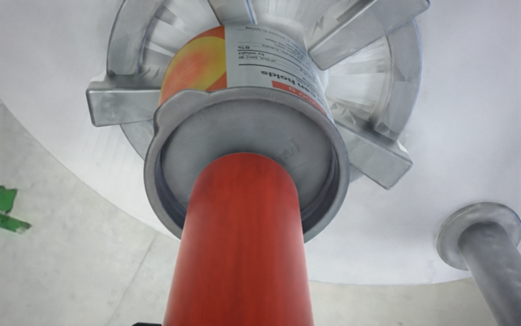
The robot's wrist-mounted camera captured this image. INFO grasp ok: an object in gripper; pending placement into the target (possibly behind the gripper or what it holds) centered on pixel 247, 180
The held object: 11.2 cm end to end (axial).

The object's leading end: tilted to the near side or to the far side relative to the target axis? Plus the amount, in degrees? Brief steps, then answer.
If it were straight, the object would be seen about 36° from end-on
It's seen about 29° from end-on
Its tail end leans 36 - 29 = 7° to the near side, so its leading end points to the far side
=> 7° to the far side
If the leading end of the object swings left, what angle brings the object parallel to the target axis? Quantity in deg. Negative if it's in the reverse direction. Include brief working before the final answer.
Leading end at (244, 199)
50 mm back along its center line: (240, 295)
If it were straight, that would be at (248, 314)
The difference has a component of 7.2 px left
At about 3.99 px/mm, that's 7.2 / 3.99 = 1.8 mm
Its tail end leans asin(1.8 / 50) = 2° that way, so its leading end points right
=> 2
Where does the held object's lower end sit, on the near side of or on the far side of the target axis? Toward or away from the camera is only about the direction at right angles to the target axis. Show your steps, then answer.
Leading end at (244, 199), target at (247, 180)
Gap along the axis ≈ 3.0 mm
Pushed straight in, it lands at (244, 193)
Its miss has a component of 13.5 px to the far side
Scale that way ≈ 2.56 px/mm
Offset = 13.5 / 2.56 = 5.3 mm
=> Far side
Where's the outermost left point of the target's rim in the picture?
(155, 183)
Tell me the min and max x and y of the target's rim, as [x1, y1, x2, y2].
[155, 98, 338, 250]
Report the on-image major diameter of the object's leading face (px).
106
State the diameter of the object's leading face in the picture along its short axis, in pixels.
93
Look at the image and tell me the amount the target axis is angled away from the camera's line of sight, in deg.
34
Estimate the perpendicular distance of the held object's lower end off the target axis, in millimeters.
5.4
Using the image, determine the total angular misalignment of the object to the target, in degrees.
7
